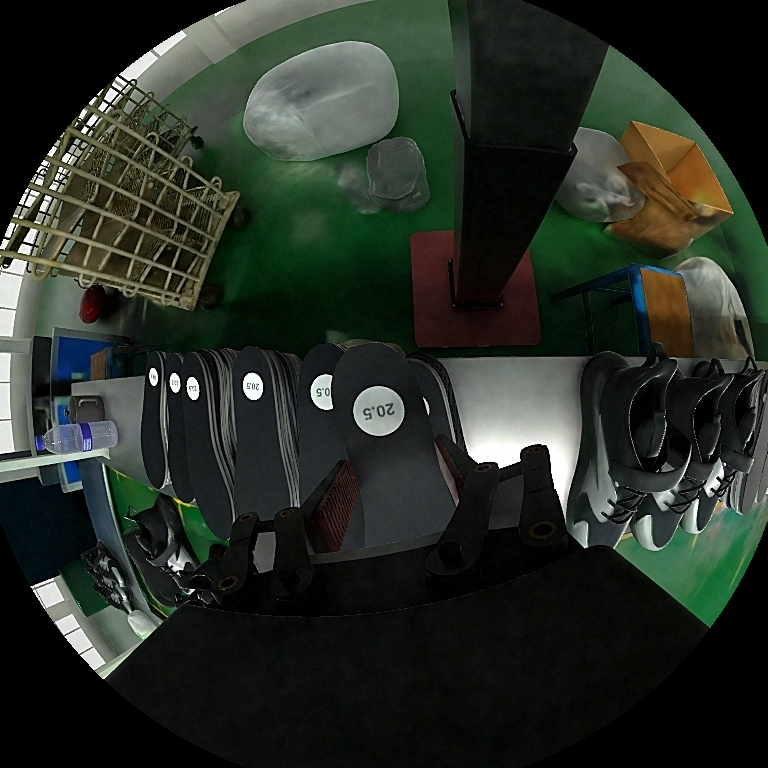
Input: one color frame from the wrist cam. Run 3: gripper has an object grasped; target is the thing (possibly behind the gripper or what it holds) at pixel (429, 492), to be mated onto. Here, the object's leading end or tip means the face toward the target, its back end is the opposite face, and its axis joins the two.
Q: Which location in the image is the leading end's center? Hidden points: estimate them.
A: (409, 507)

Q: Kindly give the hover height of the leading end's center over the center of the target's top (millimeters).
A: 48.8 mm

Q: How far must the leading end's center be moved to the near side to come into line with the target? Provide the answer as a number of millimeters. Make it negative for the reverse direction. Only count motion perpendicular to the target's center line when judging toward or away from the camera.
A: -4.9

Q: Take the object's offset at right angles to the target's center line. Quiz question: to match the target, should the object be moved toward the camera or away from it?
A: Away from it

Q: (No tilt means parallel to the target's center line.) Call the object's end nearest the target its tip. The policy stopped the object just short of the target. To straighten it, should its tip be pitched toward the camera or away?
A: Its tip should be pitched away from the camera.

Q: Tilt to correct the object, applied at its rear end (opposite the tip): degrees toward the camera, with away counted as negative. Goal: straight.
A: 9°

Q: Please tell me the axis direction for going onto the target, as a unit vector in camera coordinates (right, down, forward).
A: [0.22, 0.00, 0.98]

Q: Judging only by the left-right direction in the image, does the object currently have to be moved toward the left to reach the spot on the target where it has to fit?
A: No

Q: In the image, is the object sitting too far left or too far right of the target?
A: Left

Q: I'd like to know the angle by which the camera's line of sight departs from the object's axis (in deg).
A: 36°

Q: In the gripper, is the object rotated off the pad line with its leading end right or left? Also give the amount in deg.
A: Can't tell exactly from this view: probably between 26° left and 10° right. A closer look or another angle would help.

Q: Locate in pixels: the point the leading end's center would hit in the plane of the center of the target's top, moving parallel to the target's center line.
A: (416, 484)

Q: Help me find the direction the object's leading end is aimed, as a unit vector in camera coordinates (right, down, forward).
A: [0.01, -0.18, 0.98]
